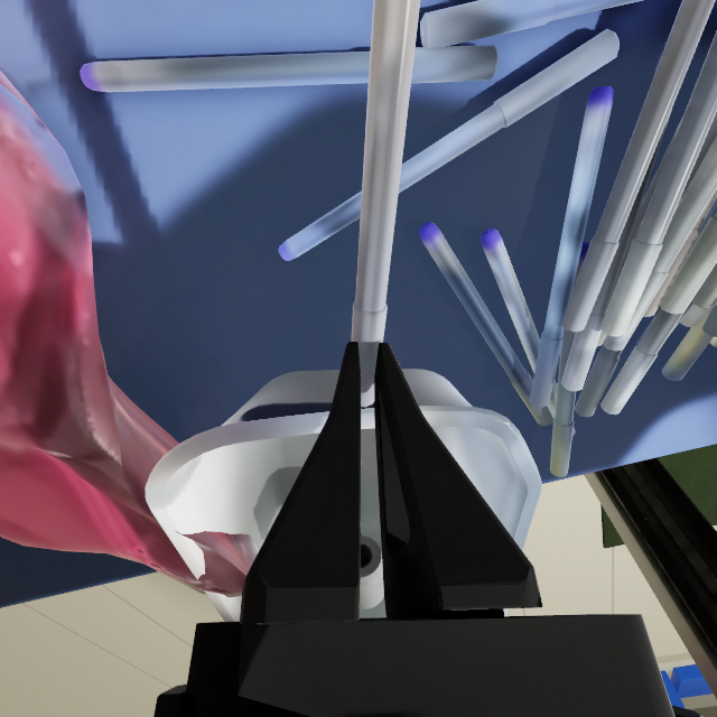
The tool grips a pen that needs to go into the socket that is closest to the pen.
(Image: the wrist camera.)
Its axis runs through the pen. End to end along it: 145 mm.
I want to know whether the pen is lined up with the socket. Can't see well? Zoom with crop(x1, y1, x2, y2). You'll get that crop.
crop(80, 250, 470, 640)
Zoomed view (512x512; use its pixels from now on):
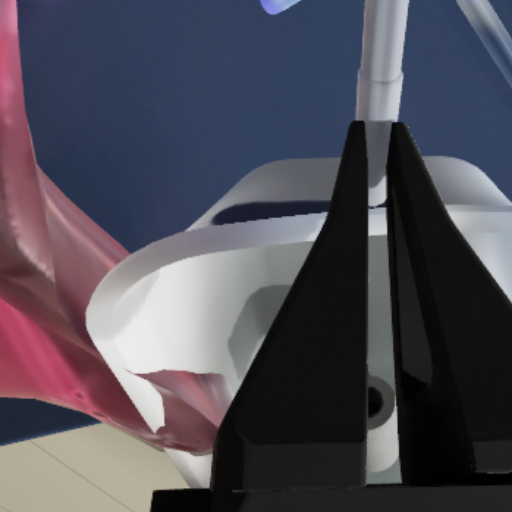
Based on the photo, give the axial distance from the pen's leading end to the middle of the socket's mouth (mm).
109 mm
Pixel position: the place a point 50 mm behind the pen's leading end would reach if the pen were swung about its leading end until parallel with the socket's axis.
[348, 32]
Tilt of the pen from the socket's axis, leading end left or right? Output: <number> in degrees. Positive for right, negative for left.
-8
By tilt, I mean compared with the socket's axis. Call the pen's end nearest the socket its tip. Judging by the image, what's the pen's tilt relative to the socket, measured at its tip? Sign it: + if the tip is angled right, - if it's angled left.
-8°
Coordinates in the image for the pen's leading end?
[369, 197]
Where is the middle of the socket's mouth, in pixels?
[367, 401]
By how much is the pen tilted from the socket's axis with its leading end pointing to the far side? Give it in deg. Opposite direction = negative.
7
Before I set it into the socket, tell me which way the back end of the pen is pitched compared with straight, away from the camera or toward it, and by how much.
Toward the camera by 7°
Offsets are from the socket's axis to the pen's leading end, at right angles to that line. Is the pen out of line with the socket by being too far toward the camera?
Yes
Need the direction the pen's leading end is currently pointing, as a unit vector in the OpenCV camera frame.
[-0.05, 0.76, 0.65]
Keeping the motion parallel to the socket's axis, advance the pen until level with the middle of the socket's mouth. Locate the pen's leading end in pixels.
[396, 404]
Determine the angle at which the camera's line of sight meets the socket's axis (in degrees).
30°
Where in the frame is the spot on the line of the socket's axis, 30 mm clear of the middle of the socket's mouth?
[359, 358]
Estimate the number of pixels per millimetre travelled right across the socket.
2.5
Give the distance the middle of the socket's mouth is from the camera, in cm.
24.2 cm
